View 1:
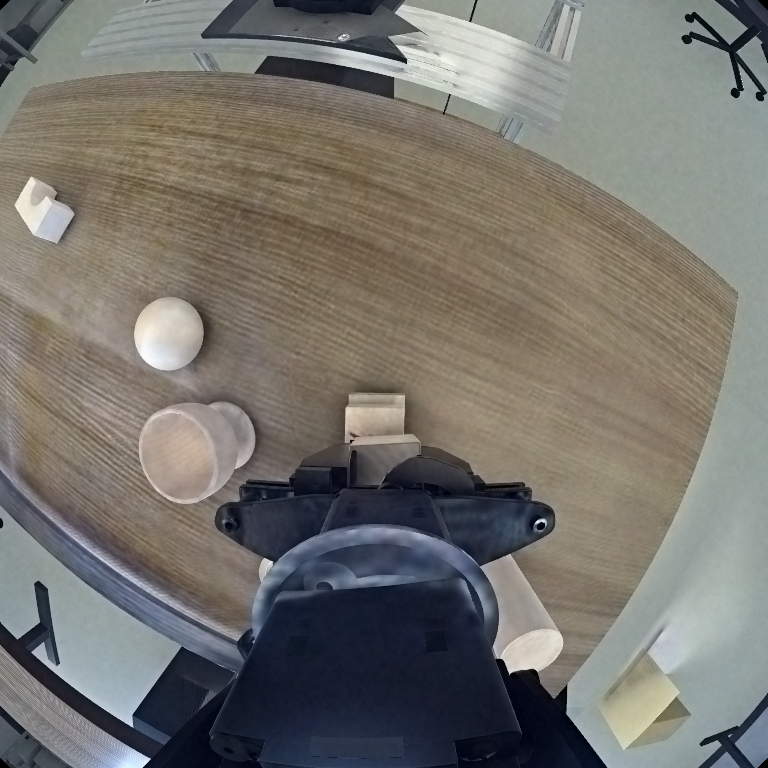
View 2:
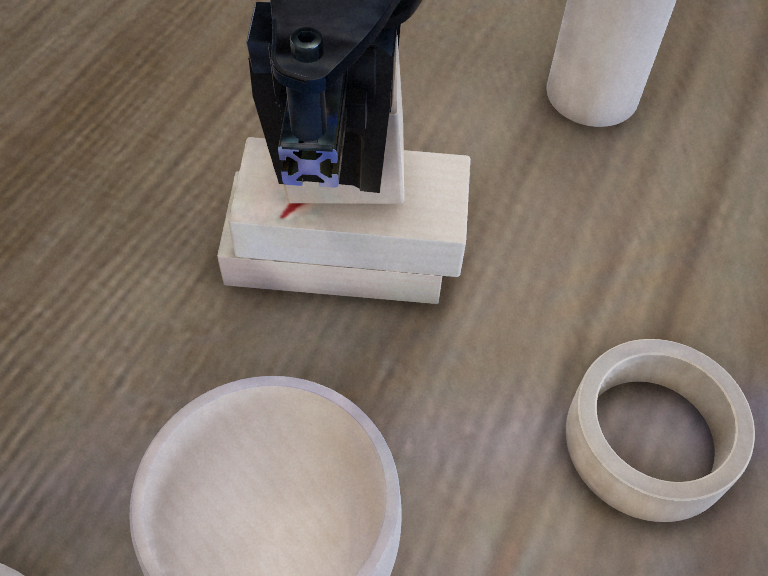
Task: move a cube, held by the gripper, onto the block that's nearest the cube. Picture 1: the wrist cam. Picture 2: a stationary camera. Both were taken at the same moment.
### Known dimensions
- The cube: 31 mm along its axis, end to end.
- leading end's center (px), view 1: (384, 465)
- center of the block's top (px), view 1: (373, 467)
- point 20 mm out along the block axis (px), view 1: (371, 479)
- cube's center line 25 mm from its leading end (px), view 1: (383, 476)
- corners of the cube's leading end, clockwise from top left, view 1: (354, 434), (414, 434), (414, 494), (355, 495)
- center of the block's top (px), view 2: (352, 187)
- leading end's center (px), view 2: (346, 161)
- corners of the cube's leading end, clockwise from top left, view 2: (294, 120), (407, 119), (403, 204), (282, 205)
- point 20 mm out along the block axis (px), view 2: (352, 133)
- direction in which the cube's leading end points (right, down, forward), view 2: [0.06, 0.55, 0.84]
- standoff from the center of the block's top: 3.5 mm
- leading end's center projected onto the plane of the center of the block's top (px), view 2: (346, 170)
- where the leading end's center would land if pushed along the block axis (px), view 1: (384, 463)
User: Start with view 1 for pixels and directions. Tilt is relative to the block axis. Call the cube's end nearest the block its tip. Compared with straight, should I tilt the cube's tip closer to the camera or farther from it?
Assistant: Closer to the camera.
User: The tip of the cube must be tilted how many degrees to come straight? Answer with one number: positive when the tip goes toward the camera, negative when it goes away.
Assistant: +5°
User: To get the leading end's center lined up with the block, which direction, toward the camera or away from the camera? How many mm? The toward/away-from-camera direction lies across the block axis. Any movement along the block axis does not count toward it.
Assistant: away, 2.4 mm
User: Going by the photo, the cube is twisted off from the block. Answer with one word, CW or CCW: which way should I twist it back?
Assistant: CW
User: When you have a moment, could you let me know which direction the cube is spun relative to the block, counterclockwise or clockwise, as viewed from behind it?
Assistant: Counterclockwise
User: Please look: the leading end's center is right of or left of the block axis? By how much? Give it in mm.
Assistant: right, 5.4 mm
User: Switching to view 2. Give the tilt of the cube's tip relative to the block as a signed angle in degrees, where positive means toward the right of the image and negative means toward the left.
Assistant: +5°
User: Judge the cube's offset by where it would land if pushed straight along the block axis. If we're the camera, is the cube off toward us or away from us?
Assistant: away from us
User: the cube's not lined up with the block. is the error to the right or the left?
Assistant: to the left
